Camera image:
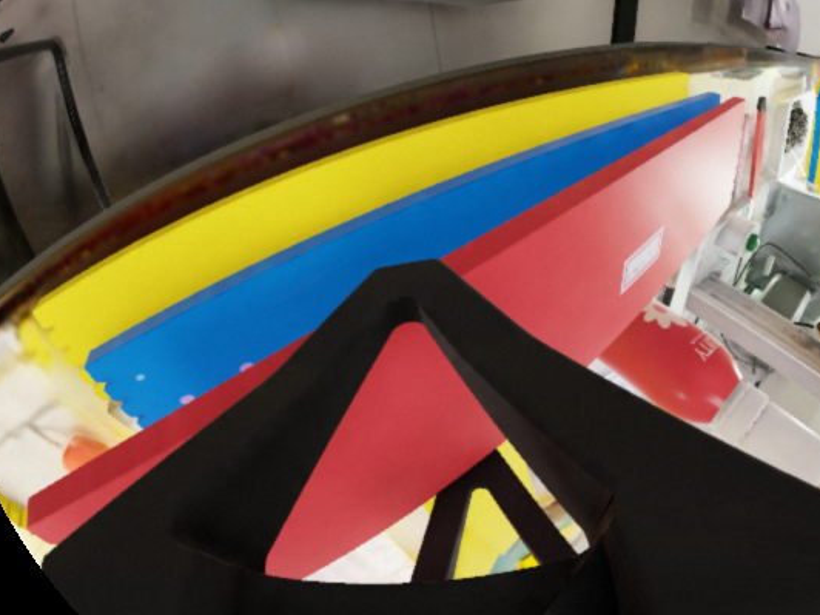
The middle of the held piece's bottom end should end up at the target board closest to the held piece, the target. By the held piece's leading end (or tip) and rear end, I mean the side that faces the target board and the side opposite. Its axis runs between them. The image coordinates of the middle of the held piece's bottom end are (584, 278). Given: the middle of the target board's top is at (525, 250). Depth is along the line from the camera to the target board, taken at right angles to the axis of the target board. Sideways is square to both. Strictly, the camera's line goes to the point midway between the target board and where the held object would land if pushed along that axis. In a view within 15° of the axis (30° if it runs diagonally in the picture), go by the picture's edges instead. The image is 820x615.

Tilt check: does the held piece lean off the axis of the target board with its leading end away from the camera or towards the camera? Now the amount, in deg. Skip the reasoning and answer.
towards, 6°
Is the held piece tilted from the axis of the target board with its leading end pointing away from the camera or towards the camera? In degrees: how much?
towards, 6°
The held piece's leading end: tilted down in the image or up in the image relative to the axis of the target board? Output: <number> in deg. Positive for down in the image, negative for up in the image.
6
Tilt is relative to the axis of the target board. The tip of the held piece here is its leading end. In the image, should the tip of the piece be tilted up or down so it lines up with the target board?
up
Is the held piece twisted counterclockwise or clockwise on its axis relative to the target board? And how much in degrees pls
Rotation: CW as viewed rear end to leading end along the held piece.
clockwise, 1°
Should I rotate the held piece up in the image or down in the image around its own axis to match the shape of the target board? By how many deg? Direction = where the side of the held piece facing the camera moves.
down, 1°
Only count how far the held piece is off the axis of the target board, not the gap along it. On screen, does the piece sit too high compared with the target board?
Yes
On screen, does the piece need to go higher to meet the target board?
No
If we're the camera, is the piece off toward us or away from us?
toward us
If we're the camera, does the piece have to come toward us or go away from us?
away from us
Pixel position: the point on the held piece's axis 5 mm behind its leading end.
(596, 284)
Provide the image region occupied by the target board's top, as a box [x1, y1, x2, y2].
[81, 93, 721, 482]
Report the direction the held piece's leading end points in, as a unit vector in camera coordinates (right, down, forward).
[-0.65, -0.36, 0.67]
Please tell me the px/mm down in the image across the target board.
2.5
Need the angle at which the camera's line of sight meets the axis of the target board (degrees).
48°
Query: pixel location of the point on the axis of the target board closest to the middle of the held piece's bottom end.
(583, 289)
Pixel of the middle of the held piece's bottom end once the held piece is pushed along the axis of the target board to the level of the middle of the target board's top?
(525, 240)
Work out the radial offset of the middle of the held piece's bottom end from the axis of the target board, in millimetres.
4.8 mm
